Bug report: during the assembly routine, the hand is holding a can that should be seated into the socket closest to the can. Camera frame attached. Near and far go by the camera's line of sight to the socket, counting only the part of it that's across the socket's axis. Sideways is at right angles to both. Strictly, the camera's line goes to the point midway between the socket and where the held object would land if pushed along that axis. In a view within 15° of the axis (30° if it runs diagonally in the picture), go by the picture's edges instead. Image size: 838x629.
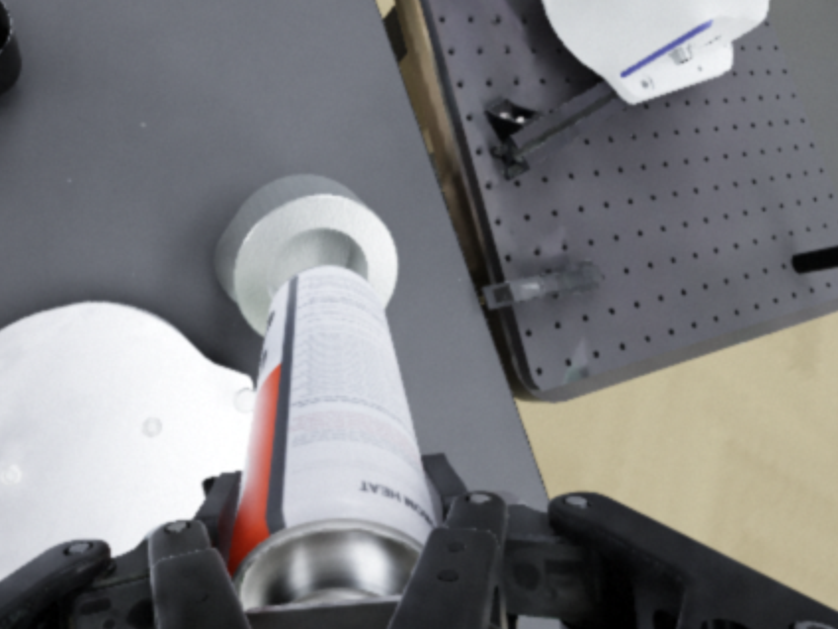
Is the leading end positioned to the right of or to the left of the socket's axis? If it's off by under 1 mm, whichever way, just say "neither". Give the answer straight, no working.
left
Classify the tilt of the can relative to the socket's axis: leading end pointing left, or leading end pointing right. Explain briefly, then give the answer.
Leading end at (326, 316)
50 mm back along its center line: (328, 378)
If it were straight, that would be at (356, 376)
The difference has a component of 25.5 px left
At about 2.65 px/mm, that's 25.5 / 2.65 = 9.6 mm
Its back end leans asin(9.6 / 50) = 11° that way, so its leading end points right
Answer: right
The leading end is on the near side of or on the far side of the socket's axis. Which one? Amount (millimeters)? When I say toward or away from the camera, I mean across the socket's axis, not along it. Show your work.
Leading end at (326, 316), socket at (318, 277)
Gap along the axis ≈ 37.4 mm
Pushed straight in, it lands at (310, 283)
Its miss has a component of 1.8 px to the far side
Scale that way ≈ 1.72 px/mm
Offset = 1.8 / 1.72 = 1.0 mm
Answer: 1.0 mm to the far side
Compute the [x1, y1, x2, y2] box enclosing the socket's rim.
[267, 228, 368, 323]
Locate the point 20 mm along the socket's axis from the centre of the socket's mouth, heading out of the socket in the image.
(327, 293)
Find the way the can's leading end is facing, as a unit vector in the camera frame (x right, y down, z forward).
[-0.03, -0.37, 0.93]
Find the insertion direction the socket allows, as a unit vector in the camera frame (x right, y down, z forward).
[-0.24, -0.35, 0.91]
